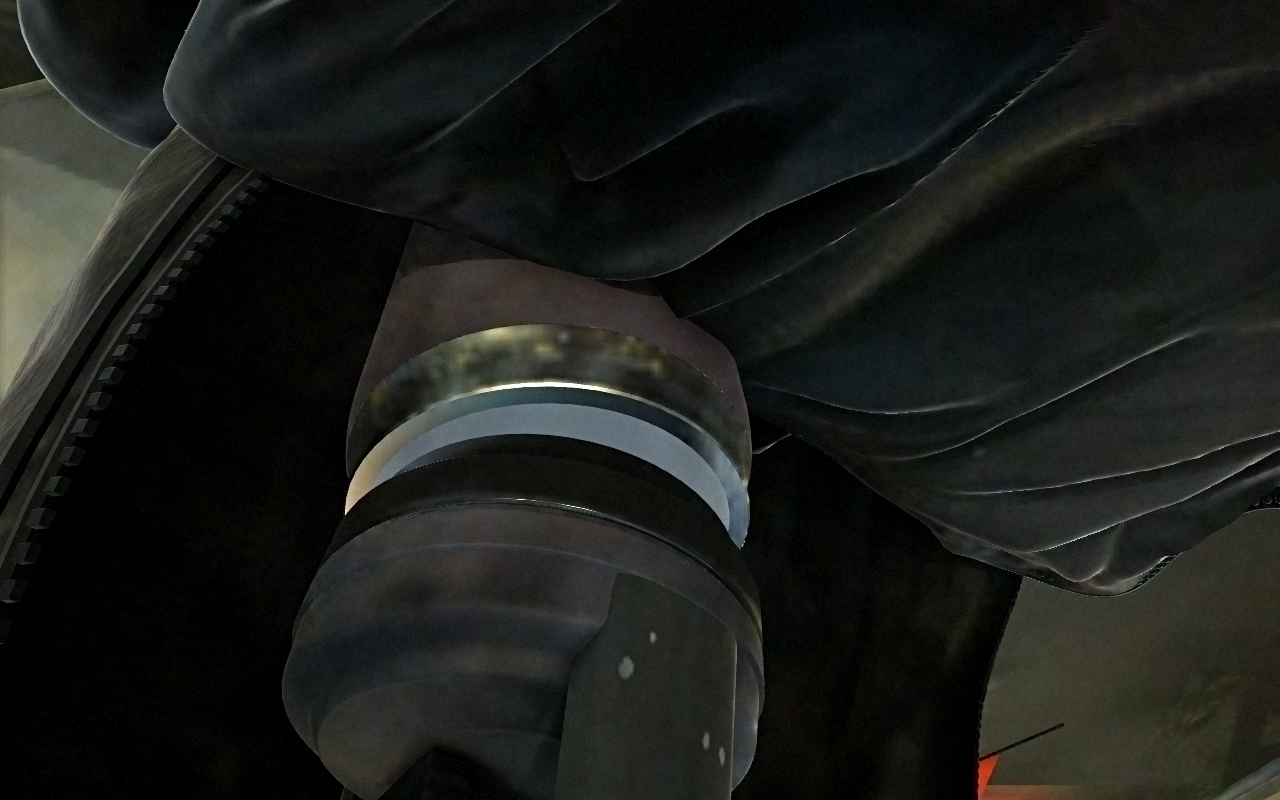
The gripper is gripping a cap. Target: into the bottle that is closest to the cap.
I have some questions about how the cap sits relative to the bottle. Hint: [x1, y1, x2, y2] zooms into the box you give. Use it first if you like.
[300, 180, 920, 800]
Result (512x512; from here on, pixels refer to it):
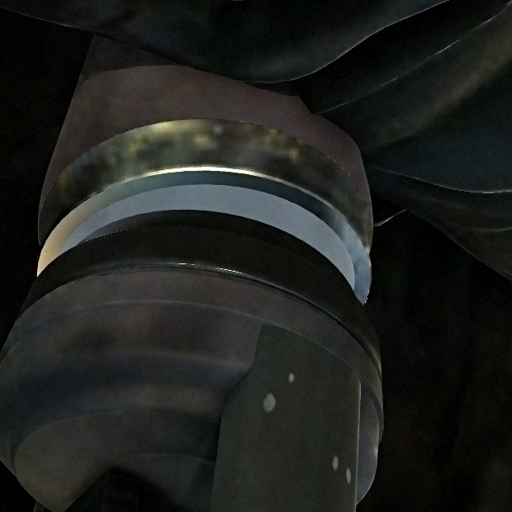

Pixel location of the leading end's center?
x=208, y=320

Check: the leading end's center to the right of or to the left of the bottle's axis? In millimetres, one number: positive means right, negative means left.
0.4

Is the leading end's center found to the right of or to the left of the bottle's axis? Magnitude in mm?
0.4 mm right

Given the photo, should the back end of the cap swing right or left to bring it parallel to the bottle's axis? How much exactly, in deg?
8° right

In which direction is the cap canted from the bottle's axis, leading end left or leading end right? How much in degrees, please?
8° right

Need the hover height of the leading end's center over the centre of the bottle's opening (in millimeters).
7.0

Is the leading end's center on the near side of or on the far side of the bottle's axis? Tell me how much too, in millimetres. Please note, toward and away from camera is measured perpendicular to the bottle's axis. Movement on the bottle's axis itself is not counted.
0.8 mm to the far side

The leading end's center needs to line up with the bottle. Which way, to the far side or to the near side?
Near side

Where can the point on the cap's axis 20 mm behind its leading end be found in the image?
x=193, y=399

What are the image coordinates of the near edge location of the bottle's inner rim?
x=211, y=182

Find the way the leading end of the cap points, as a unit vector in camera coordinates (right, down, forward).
[0.07, -0.65, 0.76]

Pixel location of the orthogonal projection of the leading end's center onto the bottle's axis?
x=207, y=317

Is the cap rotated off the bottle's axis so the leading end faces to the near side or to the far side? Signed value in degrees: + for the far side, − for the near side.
1

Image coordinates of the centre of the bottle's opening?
x=208, y=293

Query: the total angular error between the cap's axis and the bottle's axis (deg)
8
